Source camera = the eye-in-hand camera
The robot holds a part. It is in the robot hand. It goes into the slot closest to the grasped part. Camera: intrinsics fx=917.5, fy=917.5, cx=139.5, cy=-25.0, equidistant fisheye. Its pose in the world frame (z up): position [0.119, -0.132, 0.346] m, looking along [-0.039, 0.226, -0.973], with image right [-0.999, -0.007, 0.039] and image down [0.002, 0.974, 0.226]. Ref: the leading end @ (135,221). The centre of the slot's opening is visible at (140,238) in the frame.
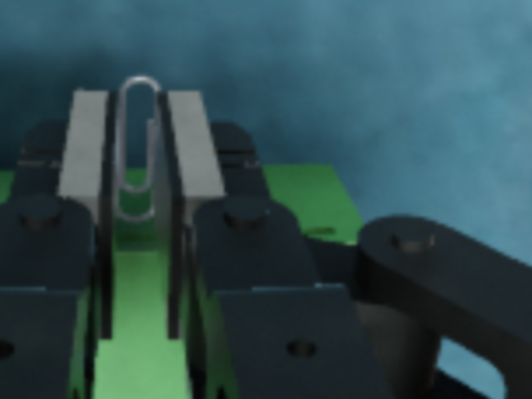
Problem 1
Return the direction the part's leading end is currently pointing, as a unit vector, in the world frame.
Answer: [0.00, 0.98, -0.19]
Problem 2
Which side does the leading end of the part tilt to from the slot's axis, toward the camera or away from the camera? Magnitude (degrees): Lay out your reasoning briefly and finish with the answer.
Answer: Leading end at (135,221)
20 mm back along its center line: (136,124)
If it were straight, that would be at (134,113)
The difference has a component of 8.9 px toward the camera
At about 2.33 px/mm, that's 8.9 / 2.33 = 3.8 mm
Its back end leans asin(3.8 / 20) = 11° that way, so its leading end points away from the camera
Answer: Away, 11°
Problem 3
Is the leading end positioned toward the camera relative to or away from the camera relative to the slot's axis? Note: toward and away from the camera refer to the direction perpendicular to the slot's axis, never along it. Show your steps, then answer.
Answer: Leading end at (135,221), slot at (140,238)
Gap along the axis ≈ 0.6 mm
Pushed straight in, it lands at (135,224)
Its miss has a component of 14.2 px away from the camera
Scale that way ≈ 2.85 px/mm
Offset = 14.2 / 2.85 = 5.0 mm
Answer: Away
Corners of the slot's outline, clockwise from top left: (114,236), (166,234), (167,241), (114,242)
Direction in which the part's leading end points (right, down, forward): [-0.02, 0.91, 0.41]
